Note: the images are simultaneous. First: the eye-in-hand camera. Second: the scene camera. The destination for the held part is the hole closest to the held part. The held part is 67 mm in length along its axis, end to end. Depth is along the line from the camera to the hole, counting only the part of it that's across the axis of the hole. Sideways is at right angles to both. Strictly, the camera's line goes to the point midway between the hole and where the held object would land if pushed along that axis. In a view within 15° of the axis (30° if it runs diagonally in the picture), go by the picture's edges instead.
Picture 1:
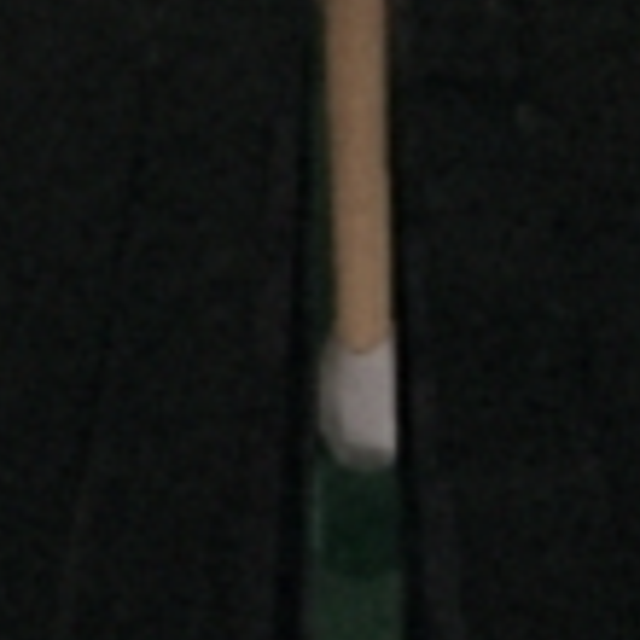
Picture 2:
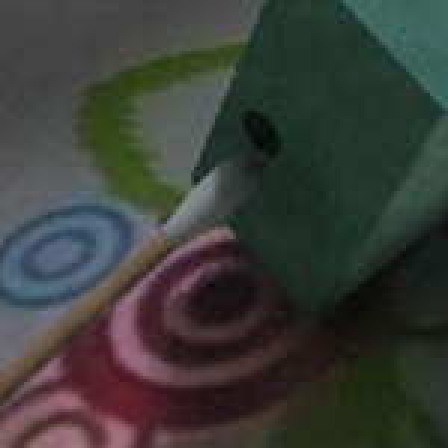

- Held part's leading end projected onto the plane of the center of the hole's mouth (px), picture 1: (365, 448)
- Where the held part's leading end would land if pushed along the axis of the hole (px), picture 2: (265, 154)
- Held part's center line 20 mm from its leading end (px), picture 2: (101, 299)
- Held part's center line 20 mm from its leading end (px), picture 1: (360, 236)
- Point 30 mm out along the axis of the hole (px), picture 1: (372, 300)
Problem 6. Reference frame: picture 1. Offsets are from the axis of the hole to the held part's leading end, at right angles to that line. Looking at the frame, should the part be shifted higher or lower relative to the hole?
Lower
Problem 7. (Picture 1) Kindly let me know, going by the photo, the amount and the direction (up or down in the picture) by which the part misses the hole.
Up, 2.4 mm
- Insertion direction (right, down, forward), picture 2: [0.69, -0.41, 0.60]
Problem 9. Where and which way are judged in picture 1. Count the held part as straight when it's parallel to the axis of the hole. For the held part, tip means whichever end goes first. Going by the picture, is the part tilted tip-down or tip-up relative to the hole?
tip-down
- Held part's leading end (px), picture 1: (365, 443)
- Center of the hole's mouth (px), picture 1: (364, 511)
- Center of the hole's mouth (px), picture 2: (261, 134)
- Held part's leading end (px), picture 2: (259, 158)
